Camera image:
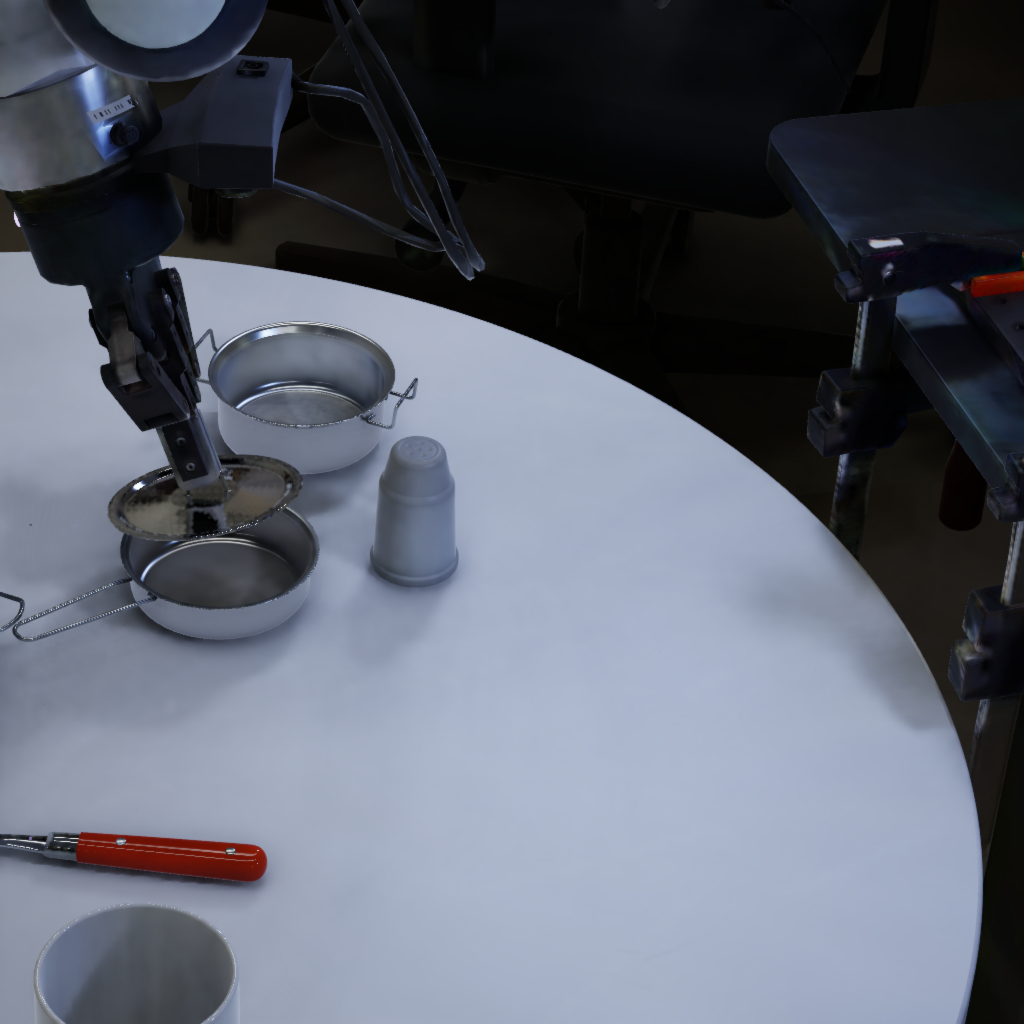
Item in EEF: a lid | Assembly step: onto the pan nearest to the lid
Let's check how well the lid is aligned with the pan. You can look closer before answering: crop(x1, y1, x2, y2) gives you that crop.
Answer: crop(20, 340, 400, 720)
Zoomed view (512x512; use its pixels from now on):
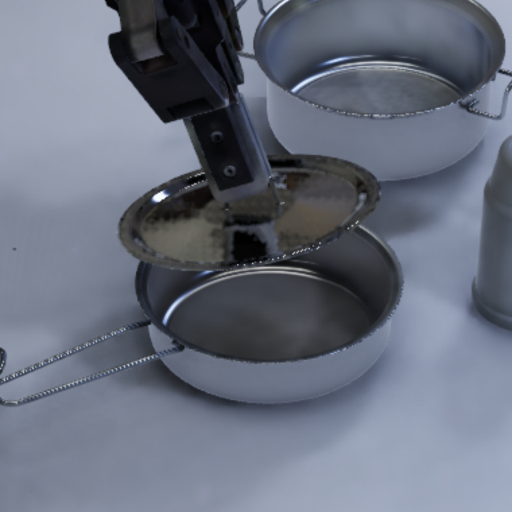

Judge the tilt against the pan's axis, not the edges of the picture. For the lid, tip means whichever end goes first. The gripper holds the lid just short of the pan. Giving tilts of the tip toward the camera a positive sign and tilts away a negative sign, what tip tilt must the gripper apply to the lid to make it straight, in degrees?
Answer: -13°

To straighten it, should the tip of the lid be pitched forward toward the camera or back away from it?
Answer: The tip should be pitched back away from the camera.

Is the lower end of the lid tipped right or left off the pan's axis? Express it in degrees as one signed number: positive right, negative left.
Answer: 9

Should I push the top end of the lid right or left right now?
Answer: Right

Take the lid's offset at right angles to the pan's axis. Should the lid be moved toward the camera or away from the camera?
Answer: toward the camera

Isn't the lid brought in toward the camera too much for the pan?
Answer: No

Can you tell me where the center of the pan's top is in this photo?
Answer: [269, 280]

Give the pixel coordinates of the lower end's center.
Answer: [252, 212]

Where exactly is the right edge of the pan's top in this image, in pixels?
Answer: [404, 278]

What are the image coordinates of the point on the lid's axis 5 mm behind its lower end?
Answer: [250, 199]

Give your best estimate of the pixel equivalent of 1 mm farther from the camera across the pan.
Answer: 1.6

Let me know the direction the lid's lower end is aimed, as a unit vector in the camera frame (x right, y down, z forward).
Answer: [0.13, 0.90, 0.42]

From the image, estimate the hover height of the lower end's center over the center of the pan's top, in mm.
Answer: 22

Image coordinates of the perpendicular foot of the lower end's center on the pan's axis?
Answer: [269, 233]

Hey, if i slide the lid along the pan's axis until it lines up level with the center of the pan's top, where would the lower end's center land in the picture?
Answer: [253, 258]

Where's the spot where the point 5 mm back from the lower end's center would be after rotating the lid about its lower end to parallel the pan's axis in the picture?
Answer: [252, 201]

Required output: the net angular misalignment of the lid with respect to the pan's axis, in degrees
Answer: 16
